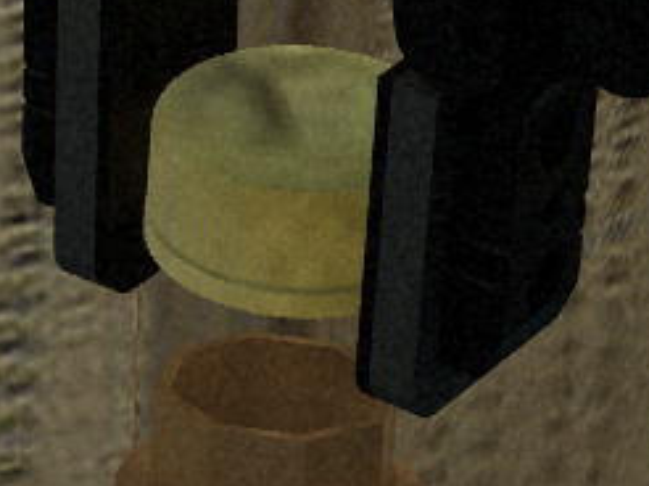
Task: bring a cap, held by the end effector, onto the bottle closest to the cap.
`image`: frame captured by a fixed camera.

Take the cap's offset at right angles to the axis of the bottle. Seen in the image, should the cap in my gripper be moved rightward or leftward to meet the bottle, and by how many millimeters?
Leftward, 0.8 mm
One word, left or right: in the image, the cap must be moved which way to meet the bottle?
left
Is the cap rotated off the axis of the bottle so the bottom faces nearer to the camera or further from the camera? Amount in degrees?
7° further
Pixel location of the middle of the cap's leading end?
[296, 237]
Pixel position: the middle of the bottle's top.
[277, 384]
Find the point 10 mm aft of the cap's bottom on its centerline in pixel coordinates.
[302, 151]
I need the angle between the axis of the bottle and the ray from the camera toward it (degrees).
64
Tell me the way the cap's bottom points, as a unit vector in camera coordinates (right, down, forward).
[-0.02, 0.86, 0.52]
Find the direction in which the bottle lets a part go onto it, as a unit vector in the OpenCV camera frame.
[-0.04, 0.91, 0.41]
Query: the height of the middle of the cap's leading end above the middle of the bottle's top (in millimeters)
16.3
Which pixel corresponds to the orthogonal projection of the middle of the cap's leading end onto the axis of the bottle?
[288, 237]
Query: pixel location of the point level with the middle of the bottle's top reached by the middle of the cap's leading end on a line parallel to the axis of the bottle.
[285, 385]
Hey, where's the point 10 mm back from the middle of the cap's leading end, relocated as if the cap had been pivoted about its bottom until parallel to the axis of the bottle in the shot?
[303, 145]
